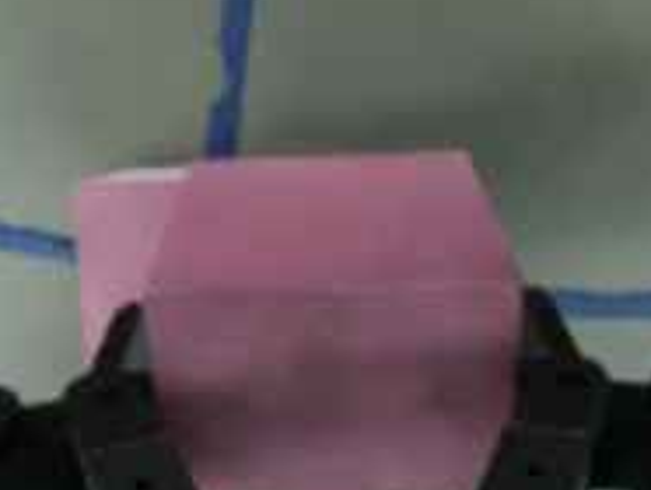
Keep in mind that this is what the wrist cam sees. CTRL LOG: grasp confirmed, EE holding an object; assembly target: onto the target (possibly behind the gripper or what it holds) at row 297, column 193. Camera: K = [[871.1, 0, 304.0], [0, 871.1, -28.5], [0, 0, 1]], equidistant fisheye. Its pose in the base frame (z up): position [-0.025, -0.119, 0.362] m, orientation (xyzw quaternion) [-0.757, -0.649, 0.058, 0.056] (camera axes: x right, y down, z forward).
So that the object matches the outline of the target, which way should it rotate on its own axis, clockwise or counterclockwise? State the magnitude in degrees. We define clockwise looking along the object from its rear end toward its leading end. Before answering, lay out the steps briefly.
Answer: Across its leading end, its midline runs from (200,275) to (462,266)
Matched to the target, that would run from (200,280) to (462,261)
So it's rolled about 2° clockwise
Answer: 2° counterclockwise
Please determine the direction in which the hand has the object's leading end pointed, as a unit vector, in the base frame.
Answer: [-0.31, 0.04, -0.95]
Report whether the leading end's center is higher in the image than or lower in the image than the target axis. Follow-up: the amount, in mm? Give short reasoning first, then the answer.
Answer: Leading end at (331,273), target at (193,297)
Gap along the axis ≈ 17.2 mm
Pushed straight on, it lands at (330,260)
Its miss has a component of 38.8 px toward the top of the picture
Scale that way ≈ 3.96 px/mm
Offset = 38.8 / 3.96 = 9.8 mm
Answer: 9.8 mm higher
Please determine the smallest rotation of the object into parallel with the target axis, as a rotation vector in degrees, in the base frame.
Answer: [-3, -18, 0]
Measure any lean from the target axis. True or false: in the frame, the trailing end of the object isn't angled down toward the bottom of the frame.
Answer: False
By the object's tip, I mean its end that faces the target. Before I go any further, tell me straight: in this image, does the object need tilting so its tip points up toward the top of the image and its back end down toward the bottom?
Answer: No
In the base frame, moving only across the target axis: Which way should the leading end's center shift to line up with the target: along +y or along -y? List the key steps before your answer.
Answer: Move right ≈ -33.3 mm, along [0.15, 0.99, 0.00]
Move toward the bottom of the picture ≈ 9.8 mm, along [0.99, -0.15, 0.00]
y: -33.3 × 0.99 + 9.8 × -0.15 = -34.4 mm
Answer: -y
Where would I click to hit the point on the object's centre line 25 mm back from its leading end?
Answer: (333,332)
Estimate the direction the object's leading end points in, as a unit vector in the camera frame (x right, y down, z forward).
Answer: [0.01, -0.15, 0.99]
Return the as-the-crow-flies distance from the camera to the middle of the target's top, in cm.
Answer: 21.8 cm
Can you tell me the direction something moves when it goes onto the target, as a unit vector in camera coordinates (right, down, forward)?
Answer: [0.01, 0.16, 0.99]
